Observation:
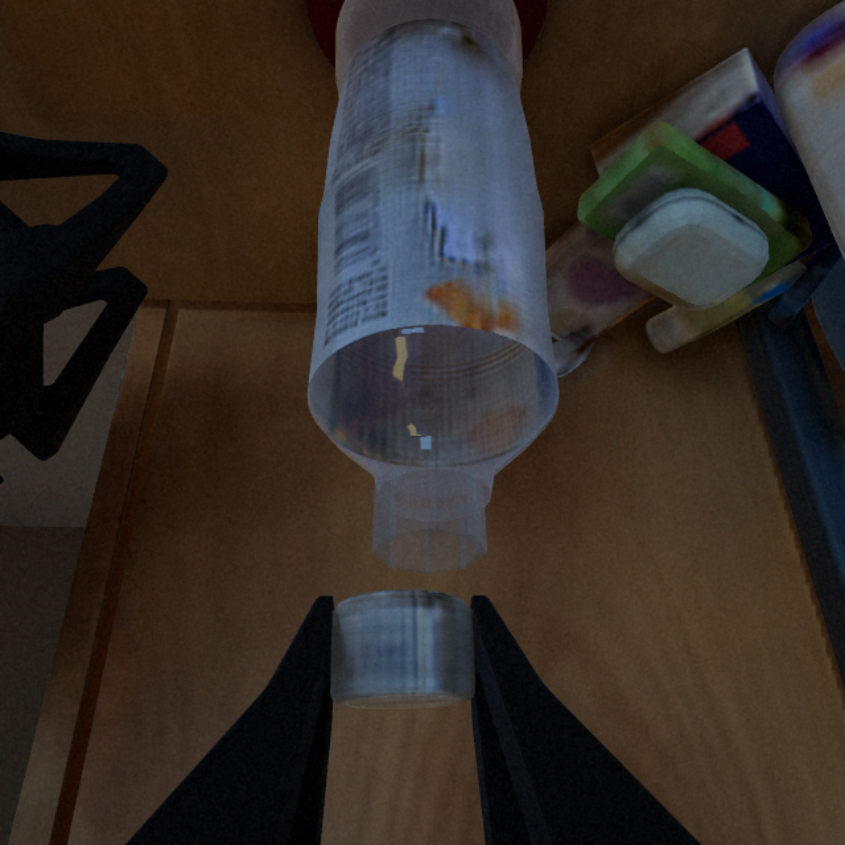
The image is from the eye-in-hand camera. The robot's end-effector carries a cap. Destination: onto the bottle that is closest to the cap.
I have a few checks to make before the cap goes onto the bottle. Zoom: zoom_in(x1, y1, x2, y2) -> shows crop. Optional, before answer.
zoom_in(250, 510, 540, 800)
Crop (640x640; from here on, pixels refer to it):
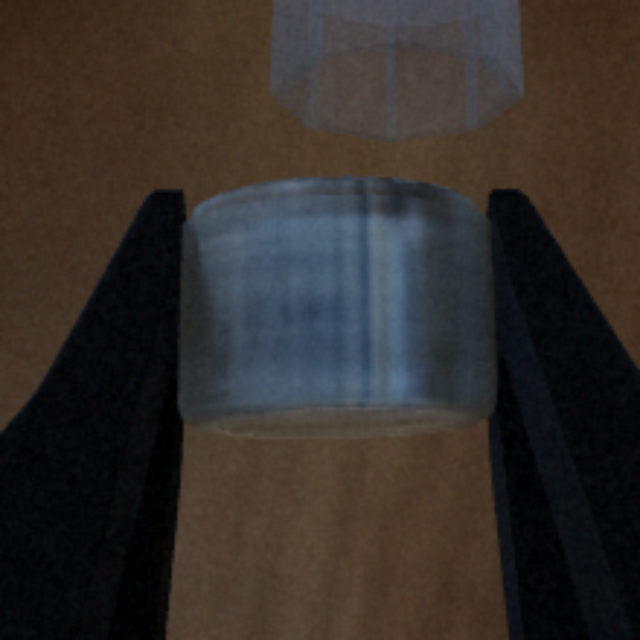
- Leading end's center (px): (335, 208)
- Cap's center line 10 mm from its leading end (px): (336, 317)
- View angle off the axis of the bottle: 67°
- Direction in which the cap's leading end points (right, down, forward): [-0.02, -0.90, 0.44]

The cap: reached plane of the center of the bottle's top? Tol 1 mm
No
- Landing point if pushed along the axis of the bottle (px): (336, 112)

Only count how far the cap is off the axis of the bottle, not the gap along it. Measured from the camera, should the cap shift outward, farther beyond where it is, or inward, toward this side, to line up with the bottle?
Inward

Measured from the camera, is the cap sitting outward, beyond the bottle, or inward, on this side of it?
Outward

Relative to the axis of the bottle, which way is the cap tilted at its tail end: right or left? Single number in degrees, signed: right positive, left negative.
1

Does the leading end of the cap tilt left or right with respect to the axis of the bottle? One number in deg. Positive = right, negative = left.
-1

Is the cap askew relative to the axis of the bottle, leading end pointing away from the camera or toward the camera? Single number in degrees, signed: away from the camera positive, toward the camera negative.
-7

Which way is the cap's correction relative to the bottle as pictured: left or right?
Right
